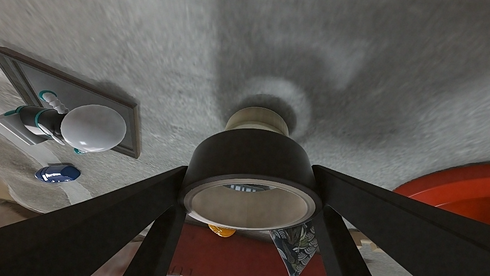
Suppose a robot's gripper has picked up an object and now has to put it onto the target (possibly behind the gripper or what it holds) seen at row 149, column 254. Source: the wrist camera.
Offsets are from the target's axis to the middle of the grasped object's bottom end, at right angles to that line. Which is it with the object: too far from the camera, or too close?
Too far from the camera, 2 mm.

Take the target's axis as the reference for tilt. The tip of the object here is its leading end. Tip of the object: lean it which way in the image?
Right
